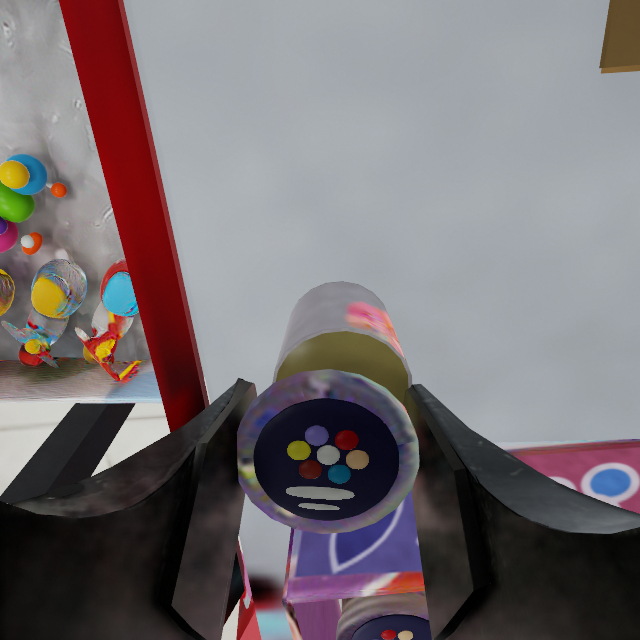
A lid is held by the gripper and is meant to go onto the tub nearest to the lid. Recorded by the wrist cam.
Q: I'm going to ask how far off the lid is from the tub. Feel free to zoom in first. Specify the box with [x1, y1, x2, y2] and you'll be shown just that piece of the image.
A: [210, 260, 480, 530]
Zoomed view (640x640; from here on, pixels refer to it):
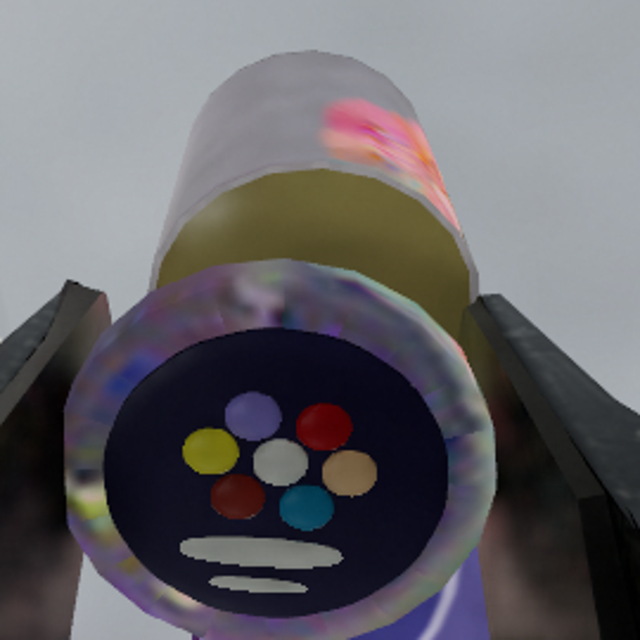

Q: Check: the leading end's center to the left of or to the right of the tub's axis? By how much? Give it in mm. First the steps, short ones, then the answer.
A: Leading end at [275, 450], tub at [313, 311]
Gap along the axis ≈ 25.0 mm
Pushed straight on, it lands at [276, 323]
Its miss has a component of 36.4 px to the left
Scale that way ≈ 7.62 px/mm
Offset = 36.4 / 7.62 = 4.8 mm
=> Left, 4.8 mm

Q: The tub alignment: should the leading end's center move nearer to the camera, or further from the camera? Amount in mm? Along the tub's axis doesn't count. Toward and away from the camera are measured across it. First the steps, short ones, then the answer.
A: Leading end at [275, 450], tub at [313, 311]
Gap along the axis ≈ 25.0 mm
Pushed straight on, it lands at [276, 323]
Its miss has a component of 11.5 px further from the camera
Scale that way ≈ 6.4 px/mm
Offset = 11.5 / 6.4 = 1.8 mm
=> Nearer, 1.8 mm

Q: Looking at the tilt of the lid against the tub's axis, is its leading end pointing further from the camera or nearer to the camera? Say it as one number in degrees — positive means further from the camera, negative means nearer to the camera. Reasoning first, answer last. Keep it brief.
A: If it were straight, the lid would be seen about 40° from end-on
It's seen about 36° from end-on
Its rear end leans 40 - 36 = 4° nearer to the camera, so its leading end points further from the camera
=> 4
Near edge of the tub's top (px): [312, 217]
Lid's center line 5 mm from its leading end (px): [275, 478]
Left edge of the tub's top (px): [205, 313]
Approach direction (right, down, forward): [0.02, -0.43, 0.90]
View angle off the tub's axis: 34 degrees
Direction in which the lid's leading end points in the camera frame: [0.02, -0.36, 0.93]
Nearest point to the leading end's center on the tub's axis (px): [318, 437]
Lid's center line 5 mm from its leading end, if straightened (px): [275, 480]
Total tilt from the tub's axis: 4 degrees
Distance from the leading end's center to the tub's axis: 5.1 mm
